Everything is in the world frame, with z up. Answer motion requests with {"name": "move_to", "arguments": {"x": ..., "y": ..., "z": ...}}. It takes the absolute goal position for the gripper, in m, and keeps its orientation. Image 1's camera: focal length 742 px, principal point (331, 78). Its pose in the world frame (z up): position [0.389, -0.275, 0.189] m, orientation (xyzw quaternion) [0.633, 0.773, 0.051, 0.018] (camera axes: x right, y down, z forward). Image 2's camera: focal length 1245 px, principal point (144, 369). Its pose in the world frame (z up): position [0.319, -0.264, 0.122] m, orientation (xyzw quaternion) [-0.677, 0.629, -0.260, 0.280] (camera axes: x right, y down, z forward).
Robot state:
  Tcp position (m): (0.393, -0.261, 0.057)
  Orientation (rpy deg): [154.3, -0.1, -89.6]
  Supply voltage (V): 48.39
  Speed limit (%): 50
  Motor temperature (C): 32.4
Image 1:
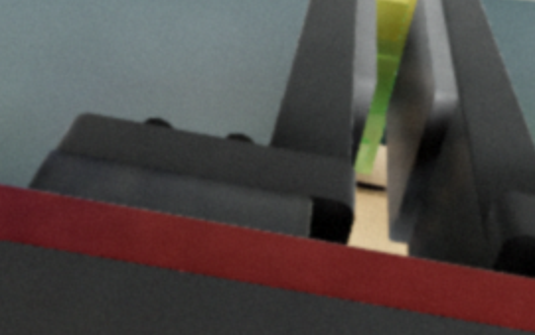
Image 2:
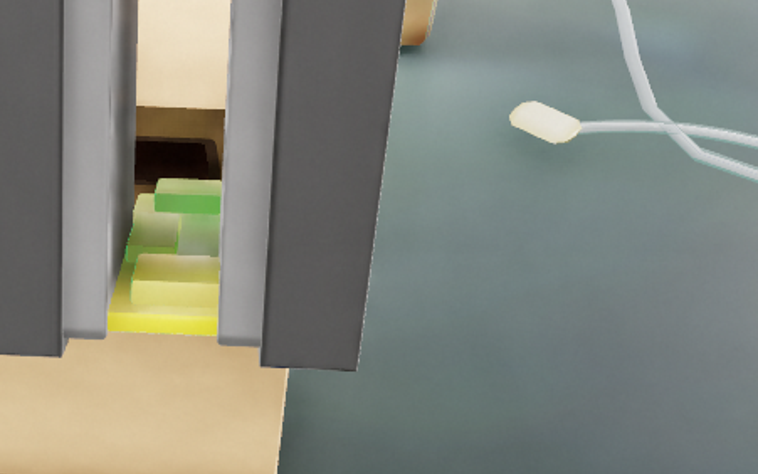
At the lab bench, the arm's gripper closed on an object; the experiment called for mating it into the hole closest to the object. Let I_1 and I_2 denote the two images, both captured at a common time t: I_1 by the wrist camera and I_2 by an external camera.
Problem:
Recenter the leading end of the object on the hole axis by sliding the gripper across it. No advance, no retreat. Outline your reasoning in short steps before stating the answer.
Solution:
Now at (0.393, -0.261, 0.057)
Move by (0.000, 0.002, 0.003)
x: 0.393 + 0.000 = 0.393
y: -0.261 + 0.002 = -0.259
z: 0.057 + 0.003 = 0.060
Final answer: {"name": "move_to", "arguments": {"x": 0.393, "y": -0.259, "z": 0.060}}
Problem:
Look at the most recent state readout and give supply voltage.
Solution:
48.39 V
